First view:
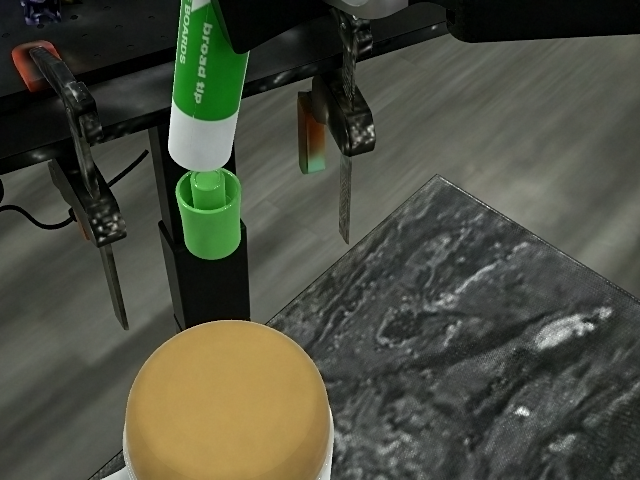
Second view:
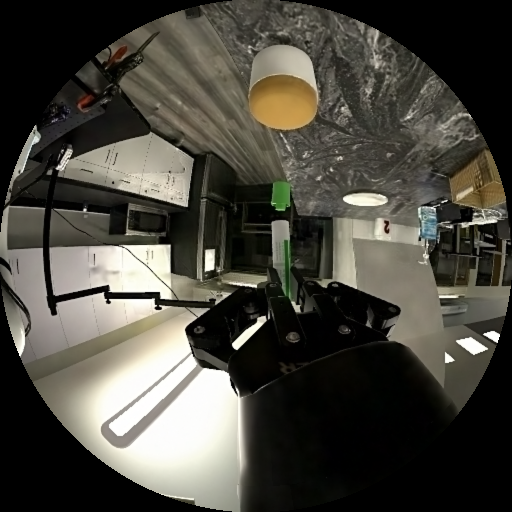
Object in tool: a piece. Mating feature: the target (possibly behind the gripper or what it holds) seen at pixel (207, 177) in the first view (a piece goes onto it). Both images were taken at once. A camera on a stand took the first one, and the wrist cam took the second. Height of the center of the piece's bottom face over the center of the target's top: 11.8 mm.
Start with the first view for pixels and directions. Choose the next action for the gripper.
Tilt the piece's tail end 9 degrees to the left, pivoting on its leading end. Shift the piece 1.6 mm to the right and 1.2 mm away from the viewer. Then slide it straight on.

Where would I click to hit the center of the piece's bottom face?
(199, 150)

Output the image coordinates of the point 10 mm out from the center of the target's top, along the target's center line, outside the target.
(205, 151)

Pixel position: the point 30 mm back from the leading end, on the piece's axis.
(211, 64)

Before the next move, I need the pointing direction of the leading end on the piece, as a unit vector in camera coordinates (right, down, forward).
[-0.20, 0.63, 0.75]

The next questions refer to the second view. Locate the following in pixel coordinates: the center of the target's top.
(280, 209)

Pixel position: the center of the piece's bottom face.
(280, 222)

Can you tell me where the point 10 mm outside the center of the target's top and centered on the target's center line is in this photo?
(279, 220)

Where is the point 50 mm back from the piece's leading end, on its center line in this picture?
(282, 273)

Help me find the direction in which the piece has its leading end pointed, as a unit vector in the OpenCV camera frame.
[-0.03, -1.00, 0.06]

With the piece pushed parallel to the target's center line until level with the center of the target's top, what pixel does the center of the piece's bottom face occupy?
(280, 210)

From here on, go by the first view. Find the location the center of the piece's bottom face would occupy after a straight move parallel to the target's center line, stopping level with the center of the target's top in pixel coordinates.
(202, 180)
